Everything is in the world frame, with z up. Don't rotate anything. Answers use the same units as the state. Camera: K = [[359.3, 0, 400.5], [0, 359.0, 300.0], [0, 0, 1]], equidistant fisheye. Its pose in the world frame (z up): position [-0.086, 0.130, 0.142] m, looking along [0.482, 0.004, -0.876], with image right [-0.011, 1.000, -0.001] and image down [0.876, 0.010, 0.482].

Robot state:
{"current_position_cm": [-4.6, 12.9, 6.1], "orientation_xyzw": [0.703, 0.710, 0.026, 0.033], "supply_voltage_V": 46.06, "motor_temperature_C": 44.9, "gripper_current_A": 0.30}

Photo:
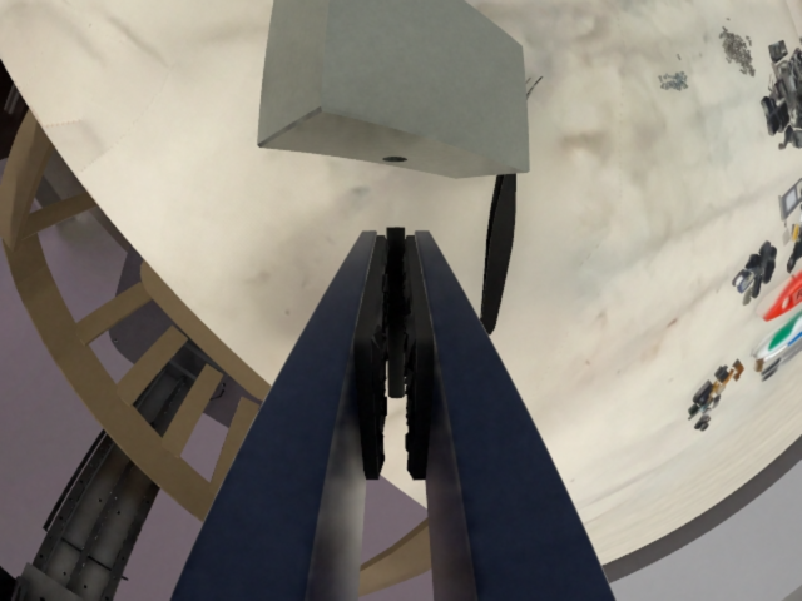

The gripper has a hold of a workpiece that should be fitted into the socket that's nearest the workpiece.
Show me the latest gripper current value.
0.30 A
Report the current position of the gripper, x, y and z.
[-4.6, 12.9, 6.1]
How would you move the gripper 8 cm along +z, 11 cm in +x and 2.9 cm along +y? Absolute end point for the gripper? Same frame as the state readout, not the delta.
[6.4, 15.8, 14.1]
